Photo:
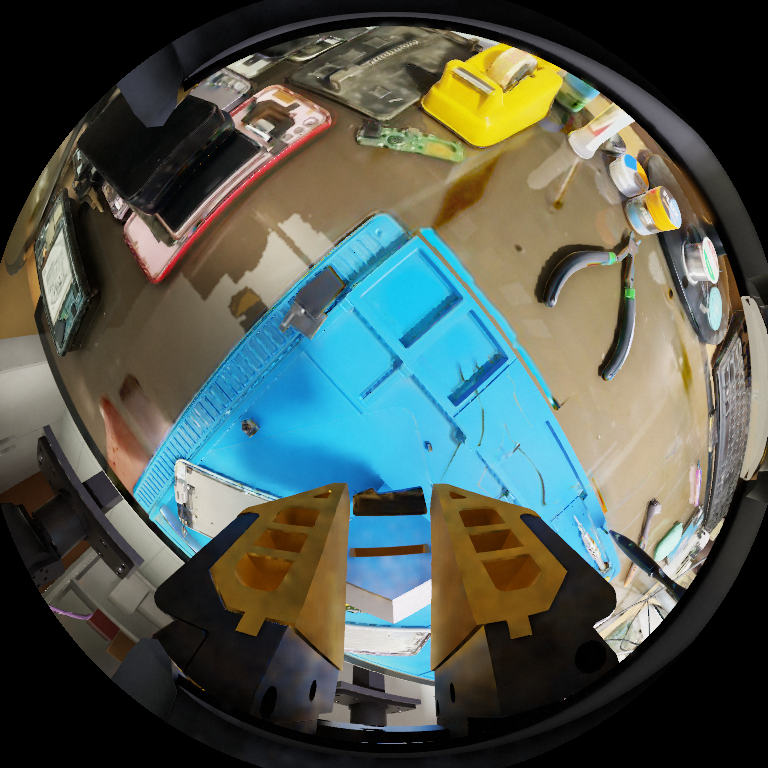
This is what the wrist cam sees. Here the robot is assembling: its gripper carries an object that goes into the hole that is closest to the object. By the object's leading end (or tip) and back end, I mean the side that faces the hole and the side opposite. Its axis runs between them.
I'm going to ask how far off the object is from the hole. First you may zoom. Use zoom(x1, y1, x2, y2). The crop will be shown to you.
zoom(330, 460, 460, 590)
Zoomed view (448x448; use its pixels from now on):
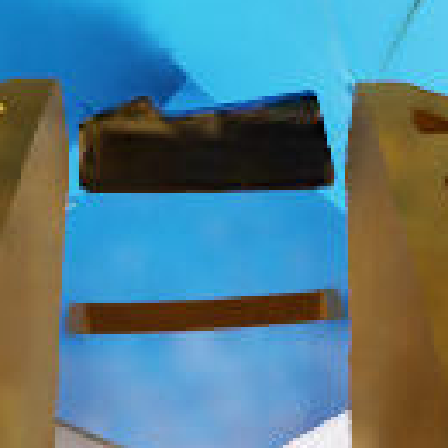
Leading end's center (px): (207, 189)
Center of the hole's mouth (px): (204, 314)
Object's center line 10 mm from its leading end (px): (205, 105)
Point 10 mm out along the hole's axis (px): (201, 257)
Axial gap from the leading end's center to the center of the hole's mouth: 24.5 mm
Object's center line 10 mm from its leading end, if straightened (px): (204, 112)
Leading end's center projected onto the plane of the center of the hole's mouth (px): (215, 343)

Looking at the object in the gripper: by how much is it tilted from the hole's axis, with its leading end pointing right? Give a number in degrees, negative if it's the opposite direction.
-1

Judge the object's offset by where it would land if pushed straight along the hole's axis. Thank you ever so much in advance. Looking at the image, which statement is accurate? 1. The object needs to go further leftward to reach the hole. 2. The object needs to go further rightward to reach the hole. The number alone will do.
1

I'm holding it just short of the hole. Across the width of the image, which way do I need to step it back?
To the left.

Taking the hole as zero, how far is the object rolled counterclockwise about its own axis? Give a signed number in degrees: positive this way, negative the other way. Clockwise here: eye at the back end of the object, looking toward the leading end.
-3

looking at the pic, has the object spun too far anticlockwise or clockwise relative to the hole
clockwise

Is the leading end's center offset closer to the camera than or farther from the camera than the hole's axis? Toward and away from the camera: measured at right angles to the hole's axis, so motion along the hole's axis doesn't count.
Closer

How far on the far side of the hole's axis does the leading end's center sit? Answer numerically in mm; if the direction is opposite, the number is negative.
-5.1

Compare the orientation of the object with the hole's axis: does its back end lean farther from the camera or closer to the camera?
Farther

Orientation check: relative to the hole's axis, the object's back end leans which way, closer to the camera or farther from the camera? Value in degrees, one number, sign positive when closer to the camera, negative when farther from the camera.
-8
